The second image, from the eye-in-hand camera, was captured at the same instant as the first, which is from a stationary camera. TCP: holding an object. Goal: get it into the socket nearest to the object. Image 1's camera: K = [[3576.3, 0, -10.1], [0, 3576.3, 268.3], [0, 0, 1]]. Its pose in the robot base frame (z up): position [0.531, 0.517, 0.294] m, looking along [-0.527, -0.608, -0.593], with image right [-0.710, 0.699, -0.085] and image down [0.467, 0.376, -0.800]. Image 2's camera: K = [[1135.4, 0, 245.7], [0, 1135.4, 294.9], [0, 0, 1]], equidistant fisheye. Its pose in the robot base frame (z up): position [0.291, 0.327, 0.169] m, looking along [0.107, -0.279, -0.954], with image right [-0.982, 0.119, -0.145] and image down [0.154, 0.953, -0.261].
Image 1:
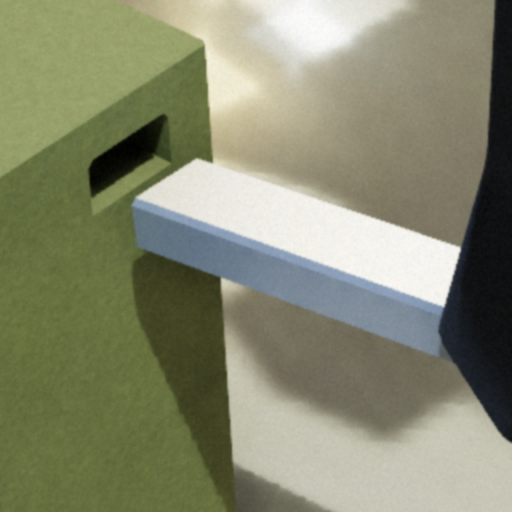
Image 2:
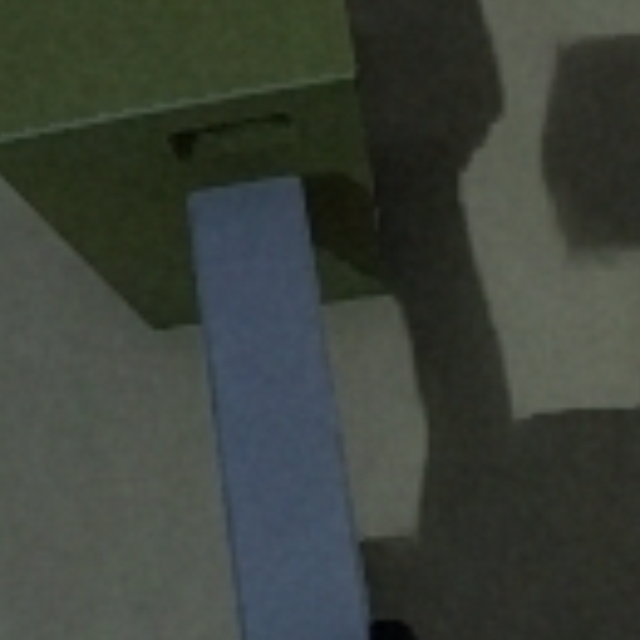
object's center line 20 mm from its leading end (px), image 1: [305, 248]
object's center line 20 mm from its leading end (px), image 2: [272, 381]
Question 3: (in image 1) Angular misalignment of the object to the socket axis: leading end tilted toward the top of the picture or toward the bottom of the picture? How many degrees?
6° down
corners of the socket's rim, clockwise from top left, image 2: [163, 134], [291, 111], [299, 140], [179, 161]
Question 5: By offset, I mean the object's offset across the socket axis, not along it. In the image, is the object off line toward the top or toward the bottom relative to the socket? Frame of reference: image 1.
Toward the bottom
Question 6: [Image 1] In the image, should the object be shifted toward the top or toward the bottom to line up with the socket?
Toward the top
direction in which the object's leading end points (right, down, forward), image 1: [-0.70, -0.27, 0.66]
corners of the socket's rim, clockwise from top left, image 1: [87, 163], [167, 110], [171, 163], [92, 216]
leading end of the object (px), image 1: [169, 201]
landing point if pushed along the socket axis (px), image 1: [133, 183]
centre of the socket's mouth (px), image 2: [233, 137]
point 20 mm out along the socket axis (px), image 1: [263, 229]
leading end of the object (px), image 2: [246, 197]
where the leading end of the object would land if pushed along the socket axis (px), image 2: [239, 147]
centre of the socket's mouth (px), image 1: [130, 163]
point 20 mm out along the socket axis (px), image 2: [257, 326]
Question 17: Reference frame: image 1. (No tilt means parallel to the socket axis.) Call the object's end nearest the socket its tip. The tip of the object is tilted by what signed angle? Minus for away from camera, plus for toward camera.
-4°
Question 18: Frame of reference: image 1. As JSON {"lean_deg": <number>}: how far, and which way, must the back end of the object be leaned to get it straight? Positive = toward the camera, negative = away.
{"lean_deg": -4}
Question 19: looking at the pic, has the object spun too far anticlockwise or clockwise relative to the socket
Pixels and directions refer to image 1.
clockwise
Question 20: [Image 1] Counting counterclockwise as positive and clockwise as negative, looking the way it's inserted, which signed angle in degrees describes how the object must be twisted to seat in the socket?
3°
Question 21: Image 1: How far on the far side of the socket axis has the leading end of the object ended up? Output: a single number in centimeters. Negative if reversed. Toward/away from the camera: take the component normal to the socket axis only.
0.22
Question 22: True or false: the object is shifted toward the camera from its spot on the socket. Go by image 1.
False
